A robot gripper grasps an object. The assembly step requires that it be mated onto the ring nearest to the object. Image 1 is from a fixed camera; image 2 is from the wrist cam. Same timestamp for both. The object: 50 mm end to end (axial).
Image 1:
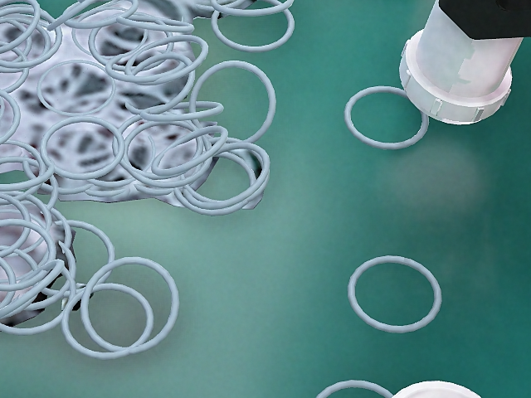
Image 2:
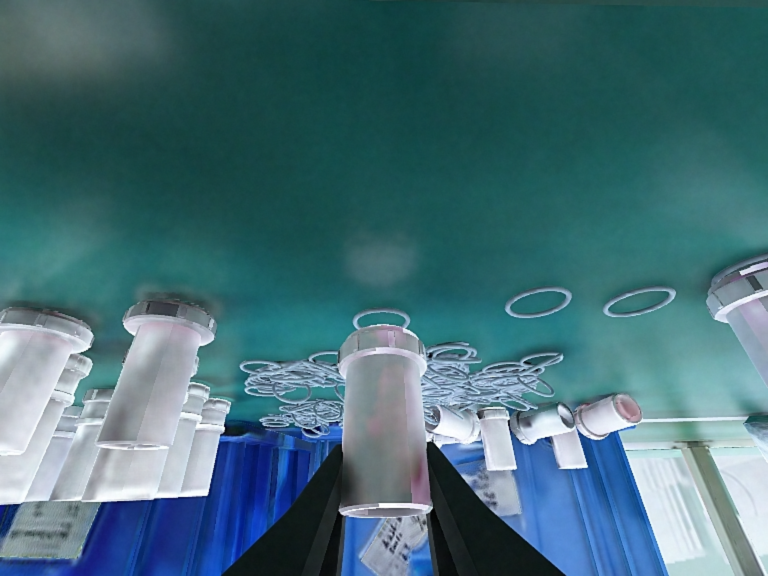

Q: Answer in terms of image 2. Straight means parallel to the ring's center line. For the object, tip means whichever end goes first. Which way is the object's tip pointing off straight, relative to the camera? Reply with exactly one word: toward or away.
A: away
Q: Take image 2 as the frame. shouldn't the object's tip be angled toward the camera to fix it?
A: yes
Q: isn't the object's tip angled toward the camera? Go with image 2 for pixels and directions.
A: no
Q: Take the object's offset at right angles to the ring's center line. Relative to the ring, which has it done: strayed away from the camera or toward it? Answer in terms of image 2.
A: toward
